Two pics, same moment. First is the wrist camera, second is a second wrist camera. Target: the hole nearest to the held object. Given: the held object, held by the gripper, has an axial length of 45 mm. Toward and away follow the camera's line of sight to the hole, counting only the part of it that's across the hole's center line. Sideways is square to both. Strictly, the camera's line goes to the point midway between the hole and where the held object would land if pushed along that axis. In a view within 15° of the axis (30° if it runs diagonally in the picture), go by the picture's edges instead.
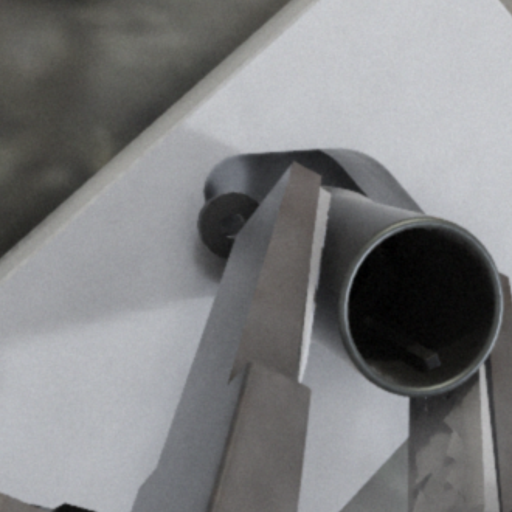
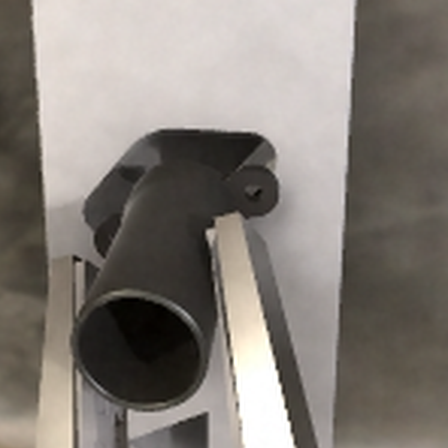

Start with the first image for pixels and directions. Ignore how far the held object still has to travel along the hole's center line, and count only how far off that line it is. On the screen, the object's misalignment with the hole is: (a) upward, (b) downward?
(b) downward

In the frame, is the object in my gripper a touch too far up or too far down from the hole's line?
down

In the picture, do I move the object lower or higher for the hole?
Move it higher in the picture.
